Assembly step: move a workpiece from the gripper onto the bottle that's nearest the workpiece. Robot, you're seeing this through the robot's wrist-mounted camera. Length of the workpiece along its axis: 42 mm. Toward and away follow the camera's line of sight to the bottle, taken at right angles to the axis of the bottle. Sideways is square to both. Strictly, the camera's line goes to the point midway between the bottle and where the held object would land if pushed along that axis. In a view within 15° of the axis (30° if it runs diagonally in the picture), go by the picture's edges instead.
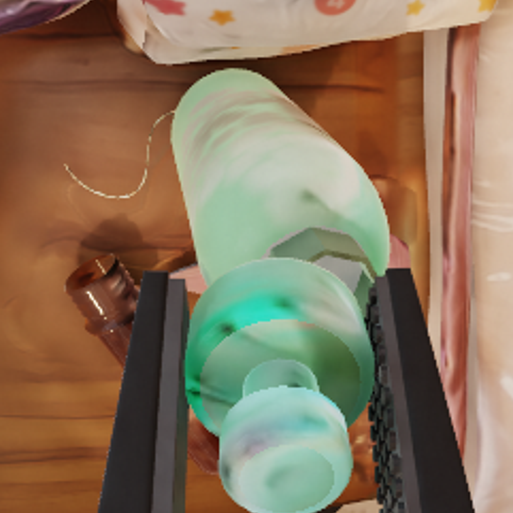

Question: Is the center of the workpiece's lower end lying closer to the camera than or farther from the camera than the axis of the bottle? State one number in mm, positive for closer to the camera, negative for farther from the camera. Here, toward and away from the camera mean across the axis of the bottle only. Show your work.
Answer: Leading end at (276, 334), bottle at (328, 303)
Gap along the axis ≈ 26.3 mm
Pushed straight on, it lands at (253, 277)
Its miss has a component of 56.1 px closer to the camera
Scale that way ≈ 3.8 px/mm
Offset = 56.1 / 3.8 = 14.8 mm
=> 14.8
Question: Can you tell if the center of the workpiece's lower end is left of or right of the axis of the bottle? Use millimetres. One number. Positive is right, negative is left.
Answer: -12.7
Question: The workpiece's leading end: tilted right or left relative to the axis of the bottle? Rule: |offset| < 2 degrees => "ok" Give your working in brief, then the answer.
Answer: Leading end at (276, 334)
30 mm back along its center line: (283, 430)
If it were straight, that would be at (312, 425)
The difference has a component of 28.3 px left
At about 6.36 px/mm, that's 28.3 / 6.36 = 4.4 mm
Its back end leans asin(4.4 / 30) = 8° that way, so its leading end points right
=> right
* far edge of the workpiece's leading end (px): (308, 398)
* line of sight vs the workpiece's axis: 31 degrees
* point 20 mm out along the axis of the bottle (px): (352, 346)
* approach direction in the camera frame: [-0.16, -0.19, 0.97]
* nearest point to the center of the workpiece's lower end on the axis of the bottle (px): (361, 361)
